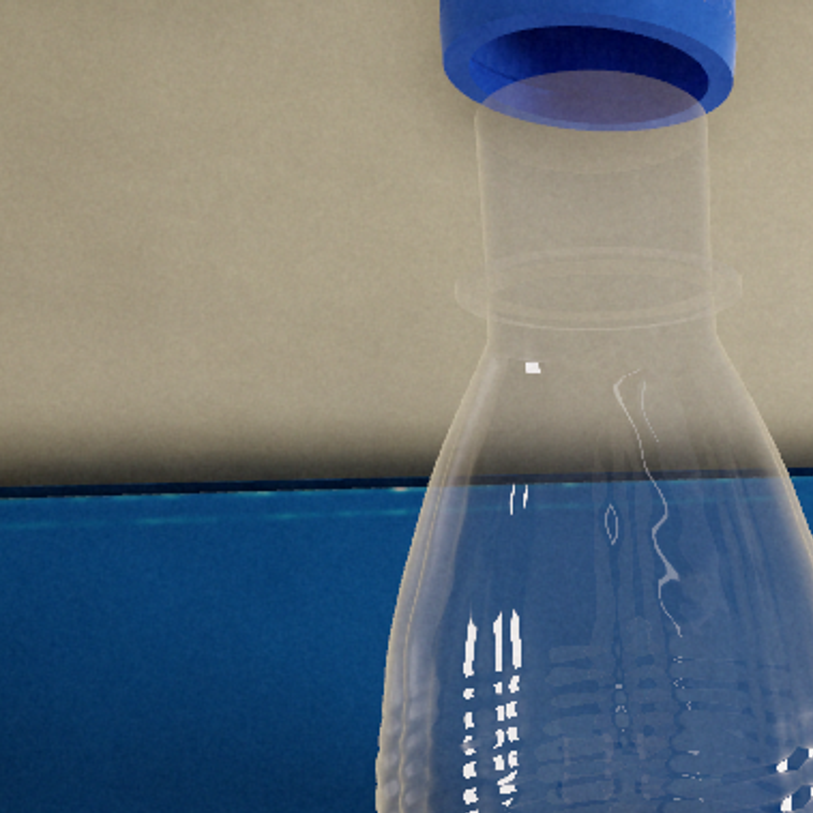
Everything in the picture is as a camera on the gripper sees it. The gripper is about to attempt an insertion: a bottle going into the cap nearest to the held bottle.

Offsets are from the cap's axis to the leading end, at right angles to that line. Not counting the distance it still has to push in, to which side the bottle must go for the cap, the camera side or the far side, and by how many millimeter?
To the far side, 2.1 mm.
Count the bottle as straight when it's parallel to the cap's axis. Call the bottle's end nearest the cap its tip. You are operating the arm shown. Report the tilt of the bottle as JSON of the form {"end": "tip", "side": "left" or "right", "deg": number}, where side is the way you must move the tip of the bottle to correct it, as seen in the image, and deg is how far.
{"end": "tip", "side": "right", "deg": 3}
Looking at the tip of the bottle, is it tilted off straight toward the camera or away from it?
Away
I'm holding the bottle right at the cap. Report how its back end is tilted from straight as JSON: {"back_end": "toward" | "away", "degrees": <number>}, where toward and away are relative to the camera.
{"back_end": "toward", "degrees": 5}
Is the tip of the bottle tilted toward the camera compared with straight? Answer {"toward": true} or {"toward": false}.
{"toward": false}
